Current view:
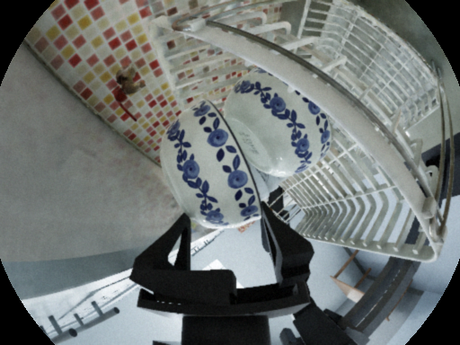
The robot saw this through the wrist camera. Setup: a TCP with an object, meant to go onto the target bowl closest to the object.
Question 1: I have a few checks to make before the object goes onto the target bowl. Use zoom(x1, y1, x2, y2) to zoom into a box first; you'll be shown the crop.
zoom(140, 80, 310, 250)
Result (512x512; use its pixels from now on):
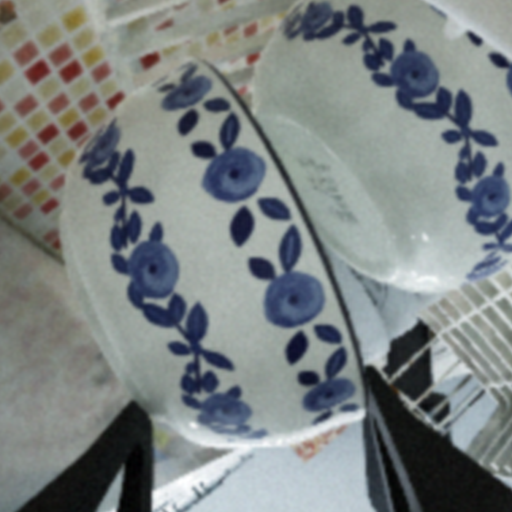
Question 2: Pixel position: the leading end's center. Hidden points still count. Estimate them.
(270, 241)
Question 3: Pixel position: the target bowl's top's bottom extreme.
(389, 285)
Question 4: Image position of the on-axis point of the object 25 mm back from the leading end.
(213, 268)
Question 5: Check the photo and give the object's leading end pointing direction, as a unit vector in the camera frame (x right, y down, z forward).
[0.90, -0.43, 0.12]
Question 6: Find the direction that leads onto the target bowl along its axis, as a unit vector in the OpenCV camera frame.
[0.77, -0.63, 0.14]
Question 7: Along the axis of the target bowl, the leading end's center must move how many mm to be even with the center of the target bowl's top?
28.1 mm
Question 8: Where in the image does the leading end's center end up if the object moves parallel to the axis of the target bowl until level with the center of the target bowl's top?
(323, 199)
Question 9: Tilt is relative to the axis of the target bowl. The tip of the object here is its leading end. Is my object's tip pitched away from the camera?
No.
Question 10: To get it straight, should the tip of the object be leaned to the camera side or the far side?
Lean it 2° to the far side.
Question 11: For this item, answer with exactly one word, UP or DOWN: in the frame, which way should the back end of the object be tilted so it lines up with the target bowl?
DOWN
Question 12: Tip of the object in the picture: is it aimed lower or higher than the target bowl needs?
lower
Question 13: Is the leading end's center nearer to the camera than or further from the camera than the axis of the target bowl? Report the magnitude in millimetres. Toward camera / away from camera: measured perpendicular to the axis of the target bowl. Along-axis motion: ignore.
Unclear from this view: probably between 9.0 mm nearer and 6.0 mm further. I'd look again from closer, or from another side.
